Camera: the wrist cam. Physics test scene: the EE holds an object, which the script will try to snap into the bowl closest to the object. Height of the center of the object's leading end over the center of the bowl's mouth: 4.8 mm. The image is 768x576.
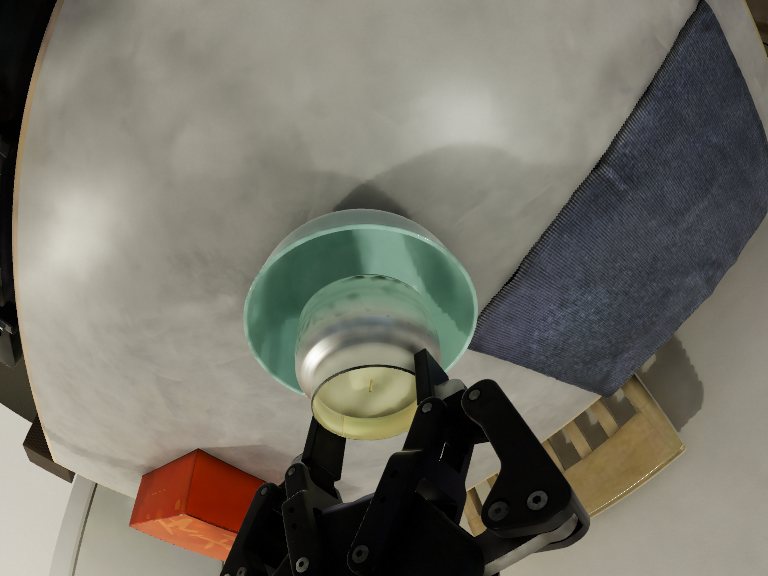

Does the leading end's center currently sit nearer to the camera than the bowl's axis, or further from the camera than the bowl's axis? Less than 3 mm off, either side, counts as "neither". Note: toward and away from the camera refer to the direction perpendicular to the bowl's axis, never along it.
nearer

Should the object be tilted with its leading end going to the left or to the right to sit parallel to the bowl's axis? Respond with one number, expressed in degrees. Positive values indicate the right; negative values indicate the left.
-1

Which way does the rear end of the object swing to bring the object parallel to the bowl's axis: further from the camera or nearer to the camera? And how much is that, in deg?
further, 2 degrees

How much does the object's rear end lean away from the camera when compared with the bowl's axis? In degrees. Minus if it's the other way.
-2

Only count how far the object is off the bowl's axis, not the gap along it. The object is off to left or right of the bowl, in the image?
Right

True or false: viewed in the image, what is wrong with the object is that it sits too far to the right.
True
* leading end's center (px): (365, 329)
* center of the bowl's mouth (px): (362, 334)
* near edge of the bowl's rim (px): (352, 229)
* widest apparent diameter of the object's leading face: 131 px
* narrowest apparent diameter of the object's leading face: 101 px
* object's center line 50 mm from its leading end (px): (371, 392)
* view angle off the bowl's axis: 43 degrees
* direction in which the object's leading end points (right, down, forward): [-0.09, -0.54, 0.83]
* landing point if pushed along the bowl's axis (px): (365, 324)
